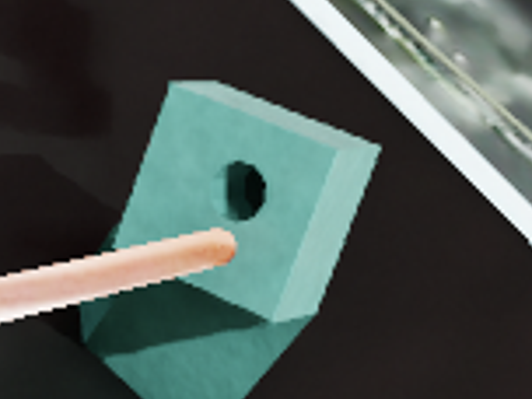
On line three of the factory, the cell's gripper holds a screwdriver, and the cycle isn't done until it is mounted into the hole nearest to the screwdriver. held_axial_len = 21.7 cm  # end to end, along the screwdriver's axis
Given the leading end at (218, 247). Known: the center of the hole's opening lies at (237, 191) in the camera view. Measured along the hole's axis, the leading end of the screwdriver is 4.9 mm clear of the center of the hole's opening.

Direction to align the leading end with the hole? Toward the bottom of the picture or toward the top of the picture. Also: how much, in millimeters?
Up, 8.3 mm
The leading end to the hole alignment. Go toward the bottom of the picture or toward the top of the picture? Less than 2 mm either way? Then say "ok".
Up
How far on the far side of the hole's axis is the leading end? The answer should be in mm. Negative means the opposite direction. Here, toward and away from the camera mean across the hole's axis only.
2.3
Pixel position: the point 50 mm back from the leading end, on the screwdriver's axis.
(72, 271)
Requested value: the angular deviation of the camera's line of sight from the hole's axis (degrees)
24°
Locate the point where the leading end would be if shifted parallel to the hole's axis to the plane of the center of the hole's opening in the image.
(231, 245)
